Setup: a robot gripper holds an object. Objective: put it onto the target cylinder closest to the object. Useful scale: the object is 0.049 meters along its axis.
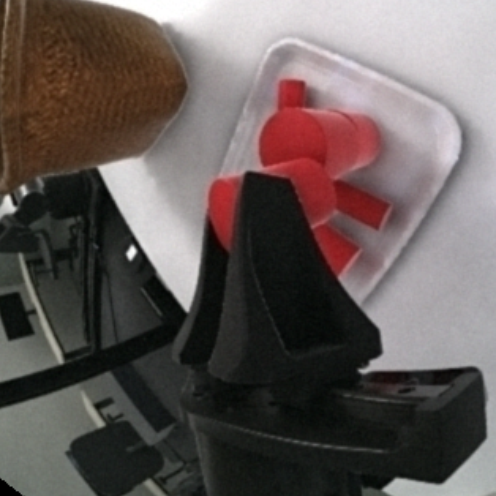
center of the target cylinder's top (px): (289, 148)
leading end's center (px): (309, 191)
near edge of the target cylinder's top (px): (325, 139)
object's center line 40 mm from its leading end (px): (245, 213)
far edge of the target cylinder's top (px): (258, 156)
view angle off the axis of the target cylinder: 34°
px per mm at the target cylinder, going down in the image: 1.8
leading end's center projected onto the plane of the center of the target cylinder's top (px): (314, 189)
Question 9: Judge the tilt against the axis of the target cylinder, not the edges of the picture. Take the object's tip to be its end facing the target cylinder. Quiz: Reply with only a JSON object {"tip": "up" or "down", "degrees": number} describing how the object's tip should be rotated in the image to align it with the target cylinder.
{"tip": "down", "degrees": 3}
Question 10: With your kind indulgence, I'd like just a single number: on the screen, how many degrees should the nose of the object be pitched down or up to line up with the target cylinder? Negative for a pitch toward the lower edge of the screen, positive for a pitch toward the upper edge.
-3°
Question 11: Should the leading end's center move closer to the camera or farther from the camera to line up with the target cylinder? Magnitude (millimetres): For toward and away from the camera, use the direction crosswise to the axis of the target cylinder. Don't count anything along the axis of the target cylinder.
farther, 10 mm
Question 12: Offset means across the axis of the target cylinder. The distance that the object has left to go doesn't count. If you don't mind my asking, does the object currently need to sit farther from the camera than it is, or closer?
farther
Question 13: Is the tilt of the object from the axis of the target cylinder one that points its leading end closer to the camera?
yes
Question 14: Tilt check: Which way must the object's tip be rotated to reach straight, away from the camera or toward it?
The tip must be rotated 15° away from the camera.
